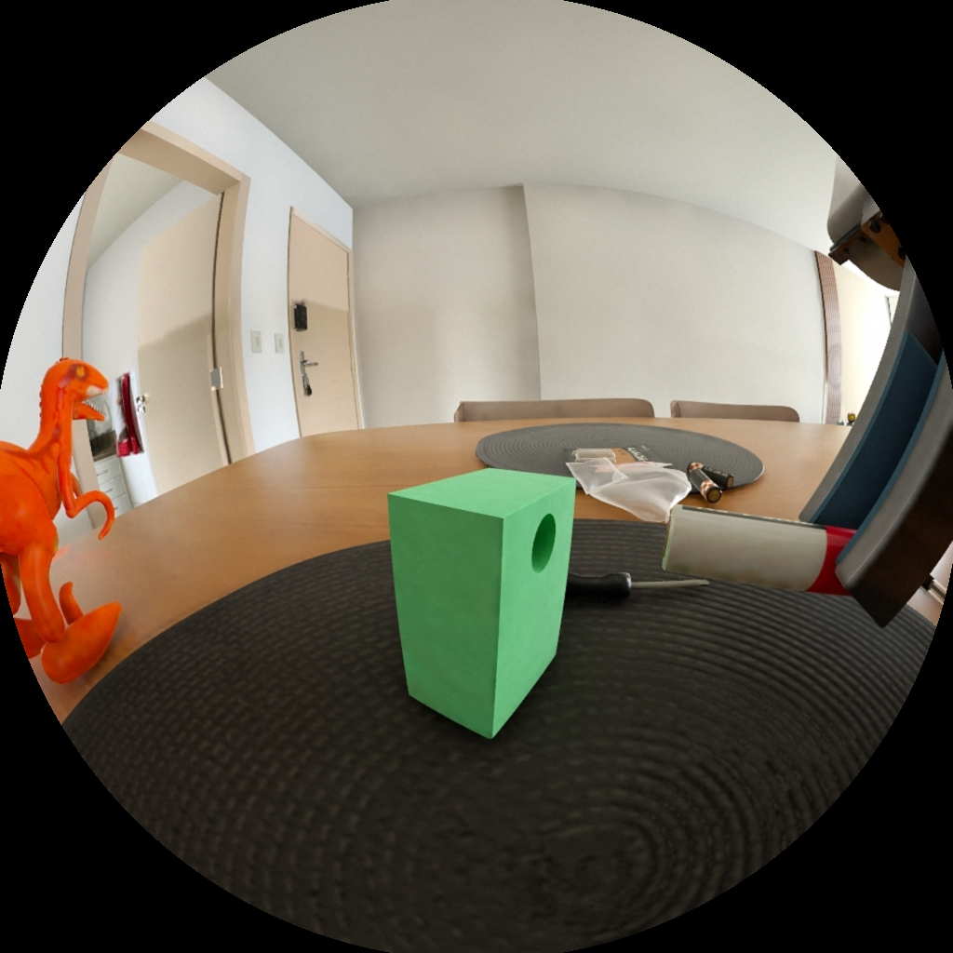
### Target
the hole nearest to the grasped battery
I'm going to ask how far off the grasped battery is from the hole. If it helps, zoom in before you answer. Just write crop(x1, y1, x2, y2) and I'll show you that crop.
crop(410, 270, 900, 760)
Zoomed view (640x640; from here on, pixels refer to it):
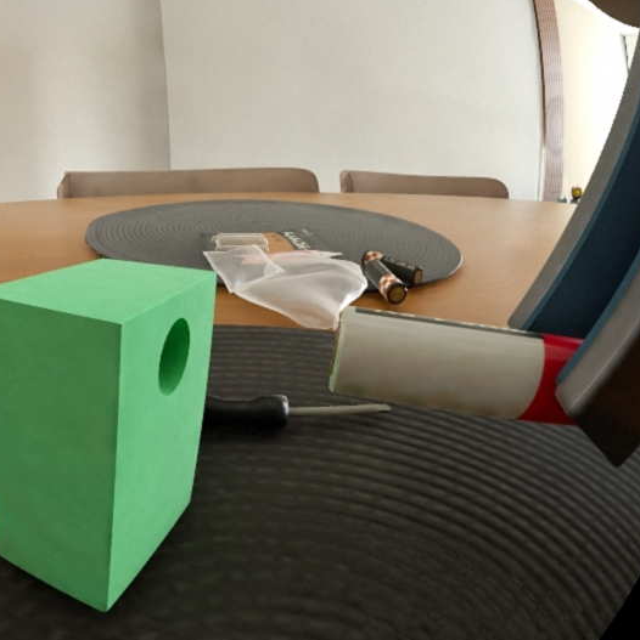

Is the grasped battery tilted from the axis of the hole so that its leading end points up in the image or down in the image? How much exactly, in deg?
0 degrees

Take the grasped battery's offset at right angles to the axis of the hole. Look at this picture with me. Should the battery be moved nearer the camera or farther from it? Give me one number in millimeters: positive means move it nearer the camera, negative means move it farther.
-3 mm

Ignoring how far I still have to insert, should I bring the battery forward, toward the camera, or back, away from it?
I should bring it back.

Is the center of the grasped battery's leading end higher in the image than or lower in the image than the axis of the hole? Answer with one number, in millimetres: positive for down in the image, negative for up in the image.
-6

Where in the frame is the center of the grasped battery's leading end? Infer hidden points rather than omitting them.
(334, 347)

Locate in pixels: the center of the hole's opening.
(175, 357)

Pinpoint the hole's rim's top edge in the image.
(183, 317)

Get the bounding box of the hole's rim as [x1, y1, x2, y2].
[158, 317, 189, 396]

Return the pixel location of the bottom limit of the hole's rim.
(166, 396)

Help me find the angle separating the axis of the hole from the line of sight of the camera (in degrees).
70 degrees

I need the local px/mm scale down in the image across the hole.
5.4

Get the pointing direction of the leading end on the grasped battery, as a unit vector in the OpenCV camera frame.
[-0.83, -0.12, 0.54]

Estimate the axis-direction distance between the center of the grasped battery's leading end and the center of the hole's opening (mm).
28 mm

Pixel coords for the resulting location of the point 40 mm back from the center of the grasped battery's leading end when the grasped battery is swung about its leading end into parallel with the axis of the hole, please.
(547, 377)

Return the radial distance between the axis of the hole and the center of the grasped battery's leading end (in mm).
7 mm
